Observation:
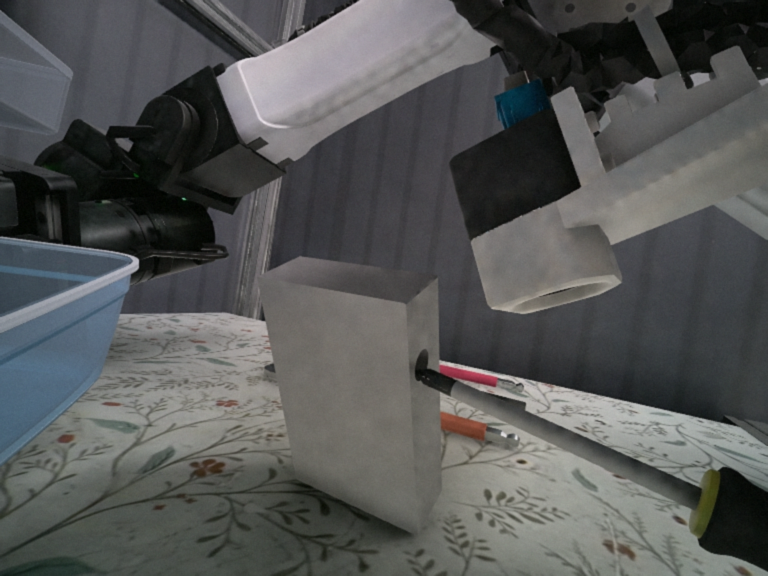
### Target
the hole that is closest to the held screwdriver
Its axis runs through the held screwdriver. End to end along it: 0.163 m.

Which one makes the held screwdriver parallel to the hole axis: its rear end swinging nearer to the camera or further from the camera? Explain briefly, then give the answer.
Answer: If it were straight, the held screwdriver would be seen about 67° from end-on
It's seen about 63° from end-on
Its rear end leans 67 - 63 = 4° nearer to the camera, so its leading end points further from the camera
So: Further
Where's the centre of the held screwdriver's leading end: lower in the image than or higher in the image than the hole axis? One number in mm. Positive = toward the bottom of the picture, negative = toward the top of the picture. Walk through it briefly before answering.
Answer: Leading end at [415, 371], hole at [421, 365]
Gap along the axis ≈ 0.1 mm
Pushed straight in, it lands at [415, 371]
Its miss has a component of 7.6 px toward the bottom of the picture
Scale that way ≈ 3.07 px/mm
Offset = 7.6 / 3.07 = 2.5 mm
So: 2.5
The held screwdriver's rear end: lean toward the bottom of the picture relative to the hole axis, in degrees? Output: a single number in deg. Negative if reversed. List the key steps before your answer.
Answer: Leading end at [415, 371]
50 mm back along its center line: [574, 443]
If it were straight, that would be at [582, 415]
The difference has a component of 28.9 px toward the bottom of the picture
At about 3.88 px/mm, that's 28.9 / 3.88 = 7.4 mm
Its rear end leans asin(7.4 / 50) = 9° that way, so its leading end points toward the top of the picture
So: 9
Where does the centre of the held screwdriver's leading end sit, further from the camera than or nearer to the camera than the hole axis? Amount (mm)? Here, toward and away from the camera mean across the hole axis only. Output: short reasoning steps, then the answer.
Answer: Leading end at [415, 371], hole at [421, 365]
Gap along the axis ≈ 0.1 mm
Pushed straight in, it lands at [415, 371]
Its miss has a component of 5.0 px nearer to the camera
Scale that way ≈ 1.16 px/mm
Offset = 5.0 / 1.16 = 4.3 mm
So: Nearer, 4.3 mm
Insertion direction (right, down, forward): [-0.86, -0.14, 0.48]
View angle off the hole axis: 68 degrees
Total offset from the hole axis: 5.0 mm
